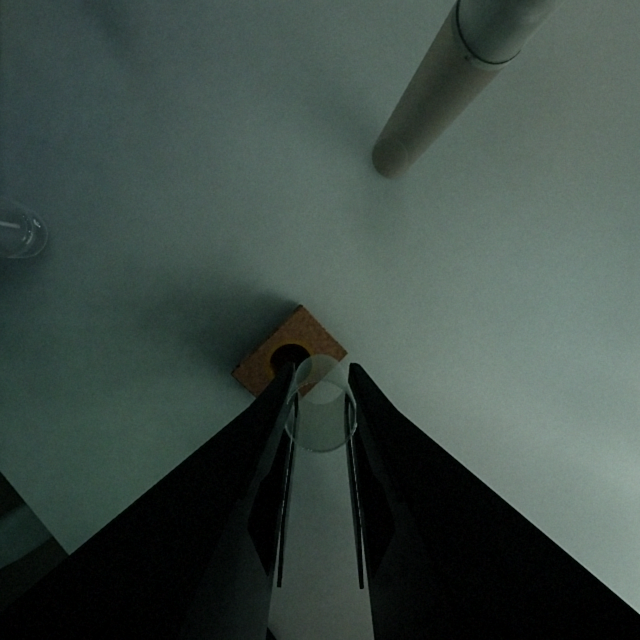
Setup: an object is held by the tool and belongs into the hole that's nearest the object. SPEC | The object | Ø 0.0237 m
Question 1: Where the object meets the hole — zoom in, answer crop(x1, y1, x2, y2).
crop(240, 330, 380, 470)
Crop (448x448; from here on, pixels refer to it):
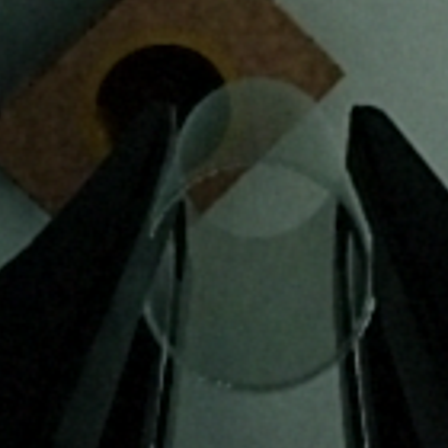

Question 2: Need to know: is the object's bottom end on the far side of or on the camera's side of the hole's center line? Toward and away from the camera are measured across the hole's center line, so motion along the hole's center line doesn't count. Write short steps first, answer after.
Leading end at [257, 157], hole at [163, 111]
Gap along the axis ≈ 26.8 mm
Pushed straight in, it lands at [235, 109]
Its miss has a component of 17.7 px away from the camera
Scale that way ≈ 5.36 px/mm
Offset = 17.7 / 5.36 = 3.3 mm
So: far side

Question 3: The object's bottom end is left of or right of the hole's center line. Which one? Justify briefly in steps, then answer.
Leading end at [257, 157], hole at [163, 111]
Gap along the axis ≈ 26.8 mm
Pushed straight in, it lands at [235, 109]
Its miss has a component of 70.5 px right
Scale that way ≈ 5.54 px/mm
Offset = 70.5 / 5.54 = 12.7 mm
So: right

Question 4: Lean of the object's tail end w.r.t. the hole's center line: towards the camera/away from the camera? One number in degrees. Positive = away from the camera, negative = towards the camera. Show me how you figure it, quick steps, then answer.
If it were straight, the object would be seen about 21° from end-on
It's seen about 16° from end-on
Its tail end leans 21 - 16 = 5° towards the camera, so its leading end points away from the camera
So: -5

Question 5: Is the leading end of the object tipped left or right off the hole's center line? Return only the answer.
right

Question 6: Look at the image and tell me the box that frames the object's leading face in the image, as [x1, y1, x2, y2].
[177, 78, 337, 236]

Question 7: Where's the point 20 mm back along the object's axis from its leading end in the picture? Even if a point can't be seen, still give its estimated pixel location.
[256, 203]

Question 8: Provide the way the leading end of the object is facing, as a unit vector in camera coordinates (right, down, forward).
[0.00, -0.03, 1.00]

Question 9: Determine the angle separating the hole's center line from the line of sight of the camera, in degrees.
16
